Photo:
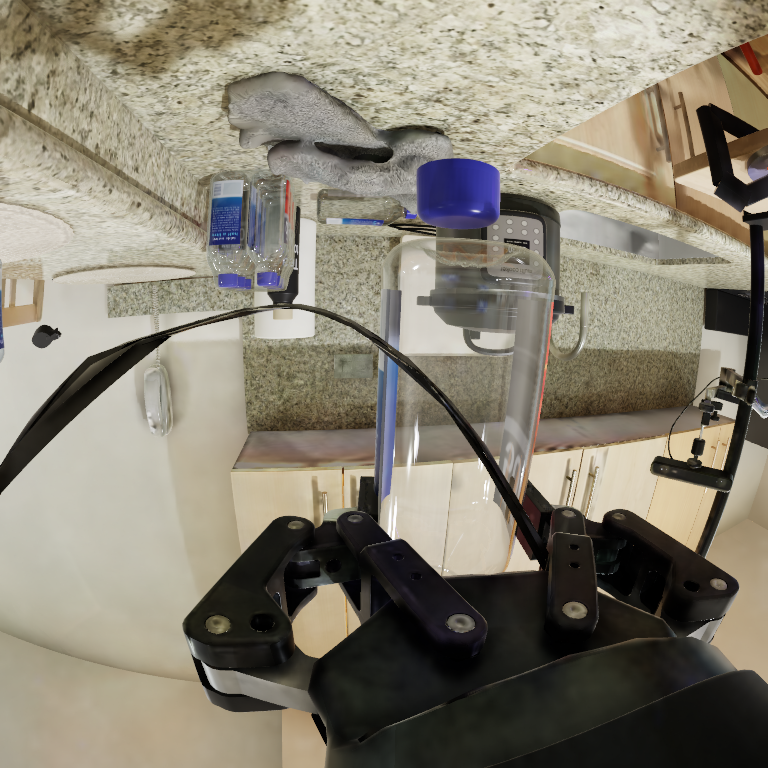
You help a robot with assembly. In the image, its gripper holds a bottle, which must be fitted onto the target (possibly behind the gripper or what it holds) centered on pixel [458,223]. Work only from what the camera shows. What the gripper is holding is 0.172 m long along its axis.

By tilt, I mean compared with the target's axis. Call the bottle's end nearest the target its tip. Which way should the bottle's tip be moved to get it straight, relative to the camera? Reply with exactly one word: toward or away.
away

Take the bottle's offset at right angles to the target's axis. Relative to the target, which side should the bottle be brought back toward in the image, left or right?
Left

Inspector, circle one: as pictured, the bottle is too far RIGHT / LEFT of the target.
Right

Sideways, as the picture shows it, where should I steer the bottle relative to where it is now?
Further left

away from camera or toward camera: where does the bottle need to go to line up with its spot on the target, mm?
toward camera, 4.5 mm

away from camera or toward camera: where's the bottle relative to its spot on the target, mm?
away from camera, 4.5 mm

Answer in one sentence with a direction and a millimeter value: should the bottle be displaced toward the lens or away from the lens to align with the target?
It should be displaced 4.5 mm toward the lens.

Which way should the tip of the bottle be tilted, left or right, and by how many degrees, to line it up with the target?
Left, 2 degrees
